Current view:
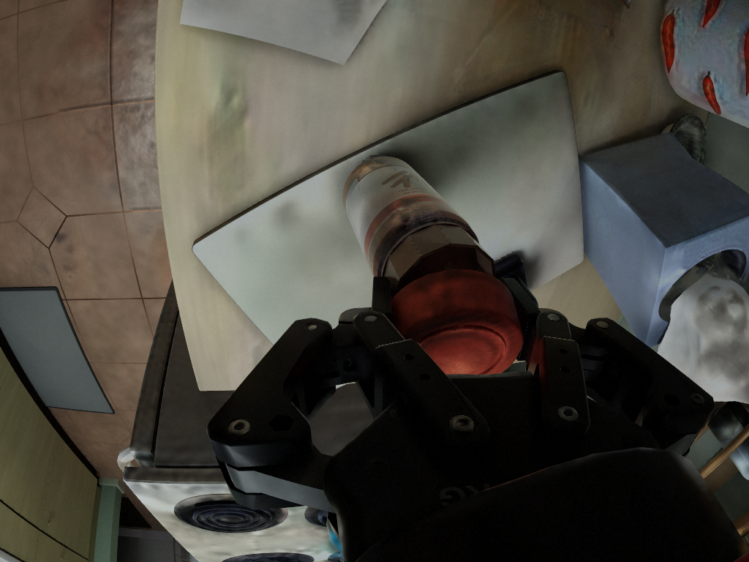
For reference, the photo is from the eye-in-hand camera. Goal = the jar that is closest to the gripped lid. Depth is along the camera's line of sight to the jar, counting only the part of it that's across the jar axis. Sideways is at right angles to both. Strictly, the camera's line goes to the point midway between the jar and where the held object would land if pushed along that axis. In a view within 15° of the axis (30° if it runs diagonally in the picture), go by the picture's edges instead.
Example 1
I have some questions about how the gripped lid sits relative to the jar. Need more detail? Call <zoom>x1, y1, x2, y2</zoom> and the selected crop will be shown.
<zoom>360, 210, 550, 400</zoom>
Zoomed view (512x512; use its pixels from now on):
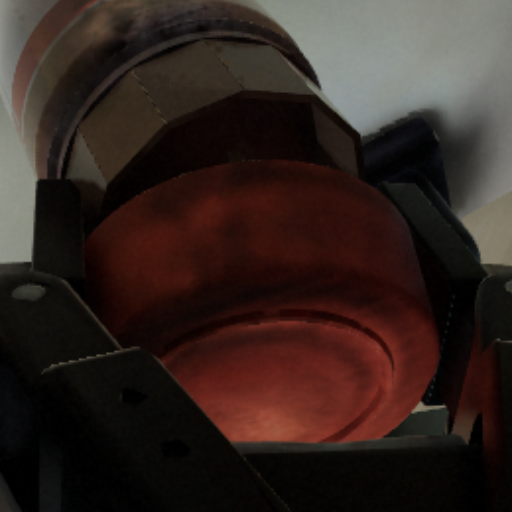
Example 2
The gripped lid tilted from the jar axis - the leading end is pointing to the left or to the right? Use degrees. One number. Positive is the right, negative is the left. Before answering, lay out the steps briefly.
Leading end at (242, 290)
20 mm back along its center line: (261, 396)
If it were straight, that would be at (295, 380)
The difference has a component of 37.7 px to the left
At about 7.01 px/mm, that's 37.7 / 7.01 = 5.4 mm
Its tail end leans asin(5.4 / 20) = 16° that way, so its leading end points to the right
Answer: 16
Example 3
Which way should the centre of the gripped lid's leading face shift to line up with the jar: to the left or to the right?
Right
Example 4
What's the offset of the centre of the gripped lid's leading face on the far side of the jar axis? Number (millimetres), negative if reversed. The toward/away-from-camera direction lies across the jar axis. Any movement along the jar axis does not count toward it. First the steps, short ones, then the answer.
Leading end at (242, 290), jar at (235, 220)
Gap along the axis ≈ 10.1 mm
Pushed straight on, it lands at (218, 251)
Its miss has a component of 16.6 px further from the camera
Scale that way ≈ 4.34 px/mm
Offset = 16.6 / 4.34 = 3.8 mm
Answer: 3.8
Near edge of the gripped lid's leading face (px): (169, 177)
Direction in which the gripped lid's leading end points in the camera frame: [0.00, -0.69, 0.72]
